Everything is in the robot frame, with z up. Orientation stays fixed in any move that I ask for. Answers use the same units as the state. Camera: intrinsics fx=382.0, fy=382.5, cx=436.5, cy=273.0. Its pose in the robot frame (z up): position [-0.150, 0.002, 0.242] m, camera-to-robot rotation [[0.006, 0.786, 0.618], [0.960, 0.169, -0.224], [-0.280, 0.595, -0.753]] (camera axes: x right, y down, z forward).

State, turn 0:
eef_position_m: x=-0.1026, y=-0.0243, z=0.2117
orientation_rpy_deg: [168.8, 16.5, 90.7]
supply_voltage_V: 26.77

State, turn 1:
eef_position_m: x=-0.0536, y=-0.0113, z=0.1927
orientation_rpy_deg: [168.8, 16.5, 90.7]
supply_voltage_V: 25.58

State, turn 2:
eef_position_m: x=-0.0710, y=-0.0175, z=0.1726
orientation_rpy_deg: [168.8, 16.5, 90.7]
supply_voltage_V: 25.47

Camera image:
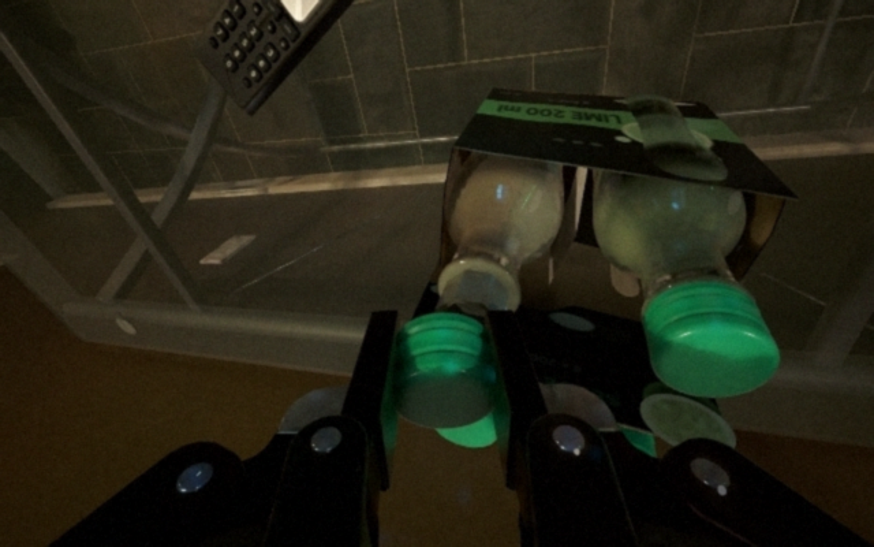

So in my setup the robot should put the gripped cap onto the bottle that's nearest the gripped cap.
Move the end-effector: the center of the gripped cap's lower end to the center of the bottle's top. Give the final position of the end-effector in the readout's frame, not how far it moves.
x=-0.0686, y=-0.0134, z=0.1617
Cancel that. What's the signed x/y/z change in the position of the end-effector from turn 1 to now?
x=-0.0174, y=-0.0062, z=-0.0201
